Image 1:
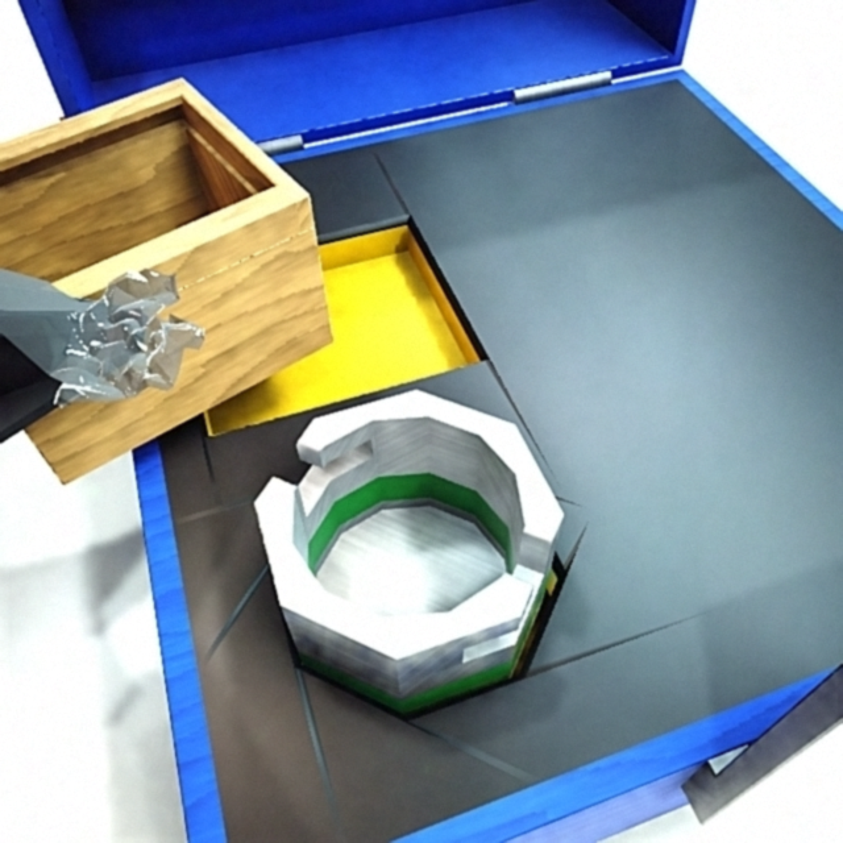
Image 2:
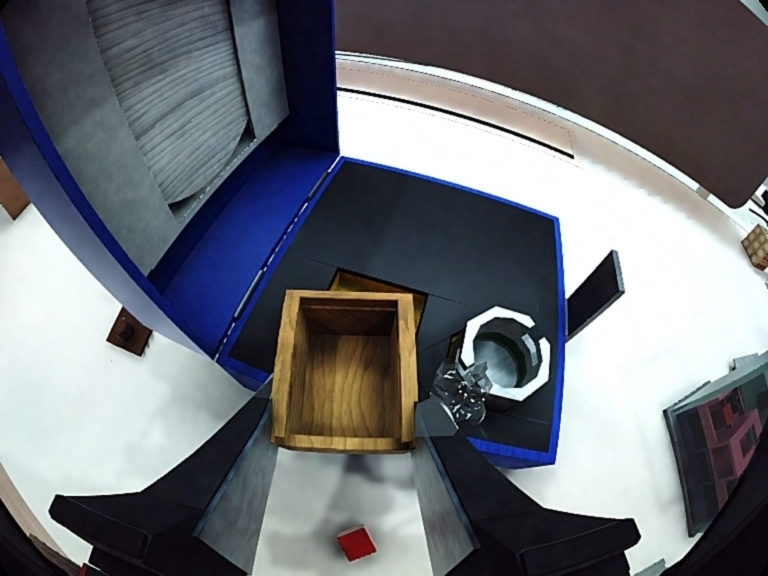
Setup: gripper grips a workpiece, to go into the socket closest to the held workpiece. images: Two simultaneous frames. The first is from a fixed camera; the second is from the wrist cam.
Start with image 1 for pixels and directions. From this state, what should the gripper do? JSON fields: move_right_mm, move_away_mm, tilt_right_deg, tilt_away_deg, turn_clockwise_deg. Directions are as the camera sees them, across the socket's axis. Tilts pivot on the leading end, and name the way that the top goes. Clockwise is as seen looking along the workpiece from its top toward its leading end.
{"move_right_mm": 32.9, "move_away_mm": 3.5, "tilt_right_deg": 0, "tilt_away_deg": 0, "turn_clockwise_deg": 17}
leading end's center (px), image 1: (154, 337)
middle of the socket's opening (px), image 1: (318, 312)
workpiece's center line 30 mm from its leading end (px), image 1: (100, 210)
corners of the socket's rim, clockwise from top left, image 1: (167, 271), (408, 215), (487, 358), (203, 437)
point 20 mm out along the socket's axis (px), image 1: (305, 237)
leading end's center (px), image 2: (348, 389)
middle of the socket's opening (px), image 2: (364, 327)
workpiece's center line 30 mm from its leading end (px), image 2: (345, 367)
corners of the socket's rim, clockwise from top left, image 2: (337, 267), (428, 293), (398, 399), (293, 365)
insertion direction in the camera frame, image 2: [-0.07, 0.54, 0.84]
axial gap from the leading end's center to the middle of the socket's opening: 7.6 mm
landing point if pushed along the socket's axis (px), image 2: (348, 393)
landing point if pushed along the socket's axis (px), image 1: (165, 363)
